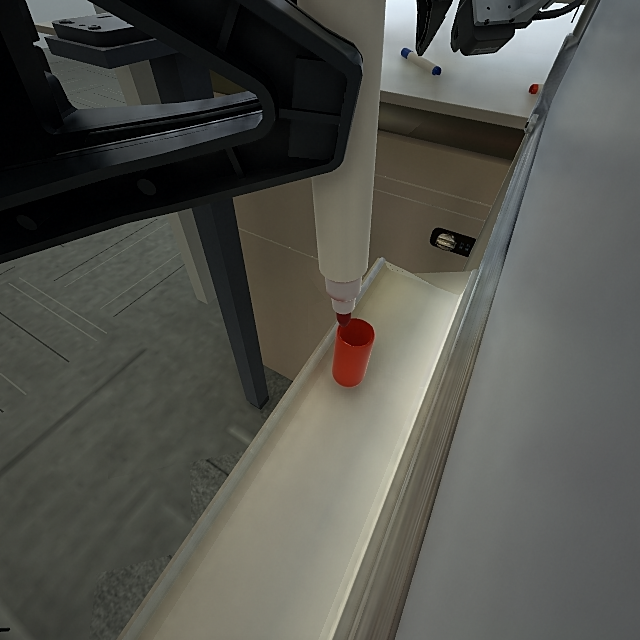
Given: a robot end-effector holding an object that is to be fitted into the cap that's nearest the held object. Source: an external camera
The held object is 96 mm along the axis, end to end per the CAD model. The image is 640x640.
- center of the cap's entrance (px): (355, 332)
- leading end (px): (343, 325)
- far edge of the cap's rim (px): (357, 320)
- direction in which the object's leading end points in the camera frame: [0.06, 0.66, 0.75]
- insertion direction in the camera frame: [-0.02, 0.66, 0.75]
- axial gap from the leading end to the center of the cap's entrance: 3.0 mm
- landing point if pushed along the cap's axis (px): (342, 332)
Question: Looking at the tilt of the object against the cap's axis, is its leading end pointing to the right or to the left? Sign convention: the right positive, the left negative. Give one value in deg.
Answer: 4
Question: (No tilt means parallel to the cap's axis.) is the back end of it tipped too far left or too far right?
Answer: left
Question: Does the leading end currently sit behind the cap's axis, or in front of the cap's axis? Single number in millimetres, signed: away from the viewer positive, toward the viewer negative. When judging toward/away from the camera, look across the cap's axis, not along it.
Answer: -0.8
